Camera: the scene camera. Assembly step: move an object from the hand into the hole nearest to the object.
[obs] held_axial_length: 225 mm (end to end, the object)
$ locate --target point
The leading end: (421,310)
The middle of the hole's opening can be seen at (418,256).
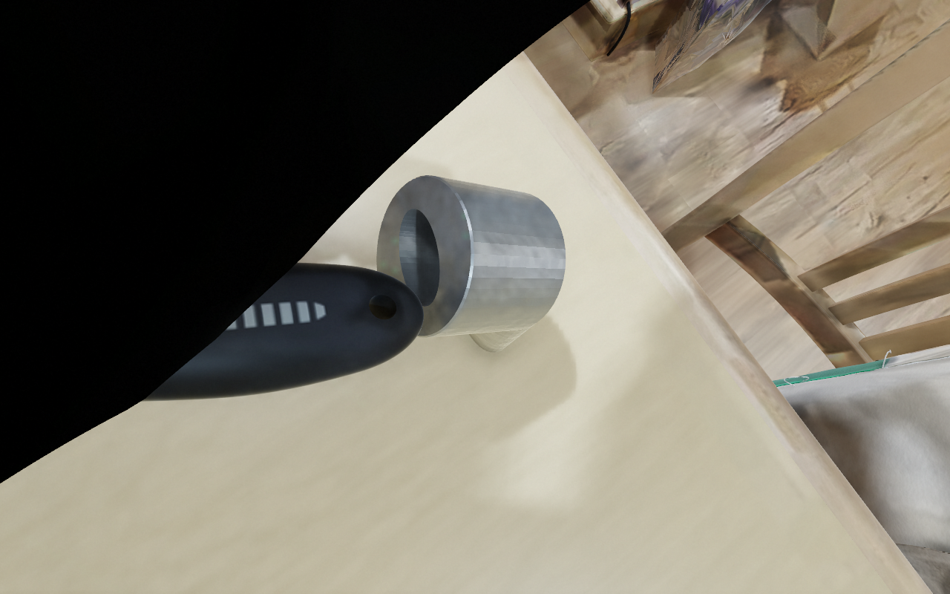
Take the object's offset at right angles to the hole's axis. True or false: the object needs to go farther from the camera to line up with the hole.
True
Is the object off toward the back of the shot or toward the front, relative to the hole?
Toward the front
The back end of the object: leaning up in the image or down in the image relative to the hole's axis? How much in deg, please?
down, 4°
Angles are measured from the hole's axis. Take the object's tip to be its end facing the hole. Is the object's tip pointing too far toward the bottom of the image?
No
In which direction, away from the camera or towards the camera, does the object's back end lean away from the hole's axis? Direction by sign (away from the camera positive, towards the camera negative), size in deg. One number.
9
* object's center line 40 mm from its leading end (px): (265,326)
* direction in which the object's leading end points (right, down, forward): [0.83, -0.07, 0.55]
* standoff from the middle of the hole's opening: 3 mm
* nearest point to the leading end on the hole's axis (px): (410,256)
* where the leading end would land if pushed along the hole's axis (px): (429,310)
